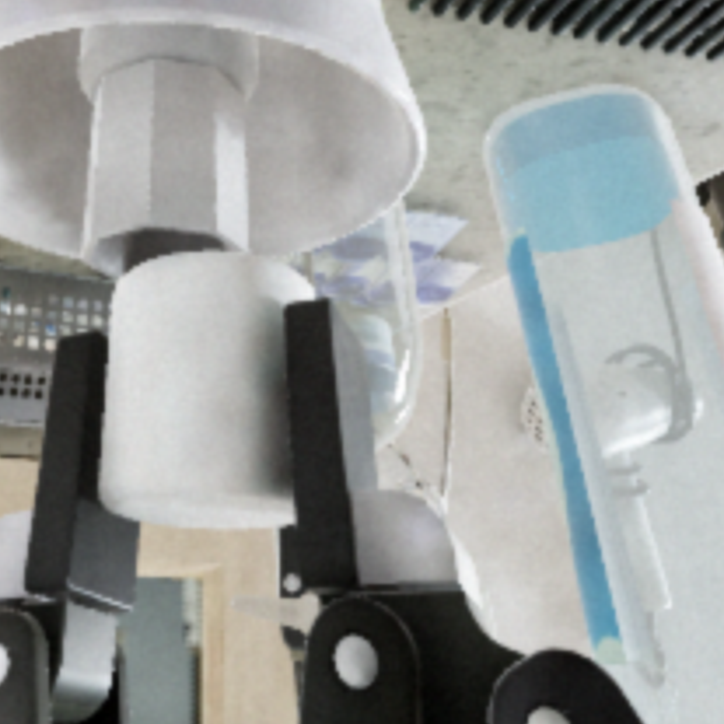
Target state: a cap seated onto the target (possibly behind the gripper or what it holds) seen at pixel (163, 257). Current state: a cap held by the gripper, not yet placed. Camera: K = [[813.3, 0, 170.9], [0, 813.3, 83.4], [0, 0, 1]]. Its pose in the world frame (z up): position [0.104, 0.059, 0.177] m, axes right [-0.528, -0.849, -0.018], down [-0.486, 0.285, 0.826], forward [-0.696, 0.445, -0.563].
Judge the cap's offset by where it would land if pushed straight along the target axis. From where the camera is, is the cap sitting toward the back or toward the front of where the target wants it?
back
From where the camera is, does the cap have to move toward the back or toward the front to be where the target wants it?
front
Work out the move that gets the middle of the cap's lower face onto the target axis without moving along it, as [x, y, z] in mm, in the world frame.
[7.9, 5.3, 0.0]
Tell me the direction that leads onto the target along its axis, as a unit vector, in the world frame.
[0.00, 0.00, -1.00]
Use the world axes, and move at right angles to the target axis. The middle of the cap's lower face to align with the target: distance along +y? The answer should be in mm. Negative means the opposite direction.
5.3
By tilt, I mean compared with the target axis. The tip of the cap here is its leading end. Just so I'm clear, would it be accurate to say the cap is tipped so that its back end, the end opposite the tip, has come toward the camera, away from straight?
Yes
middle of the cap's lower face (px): (213, 290)
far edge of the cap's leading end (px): (211, 326)
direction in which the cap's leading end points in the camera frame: [0.04, -0.80, 0.60]
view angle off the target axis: 67.8°
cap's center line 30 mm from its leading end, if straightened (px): (215, 483)
